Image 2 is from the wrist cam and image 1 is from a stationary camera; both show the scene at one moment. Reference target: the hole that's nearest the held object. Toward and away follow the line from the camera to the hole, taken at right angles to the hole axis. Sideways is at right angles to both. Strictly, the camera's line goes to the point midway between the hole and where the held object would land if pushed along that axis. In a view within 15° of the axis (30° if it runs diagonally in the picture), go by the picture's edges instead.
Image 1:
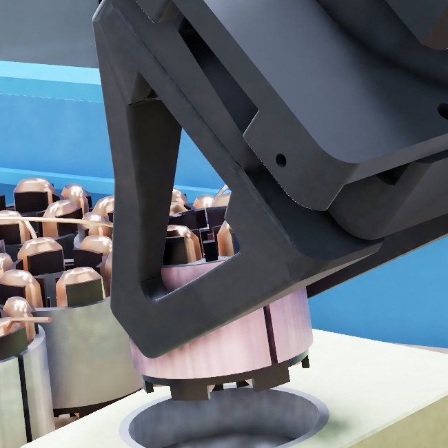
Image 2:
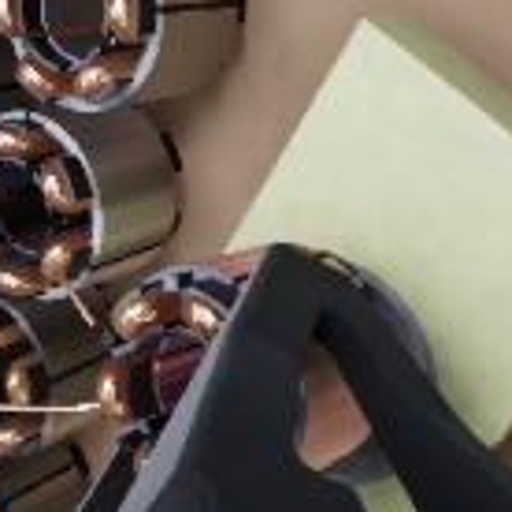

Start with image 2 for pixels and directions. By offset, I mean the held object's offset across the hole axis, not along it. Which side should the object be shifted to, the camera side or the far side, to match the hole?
The far side, 4.8 mm.
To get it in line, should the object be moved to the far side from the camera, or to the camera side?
To the far side from the camera, 4.8 mm.
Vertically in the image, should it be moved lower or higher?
Lower
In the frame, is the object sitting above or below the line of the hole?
Above
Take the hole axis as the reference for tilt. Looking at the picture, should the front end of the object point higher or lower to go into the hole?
higher
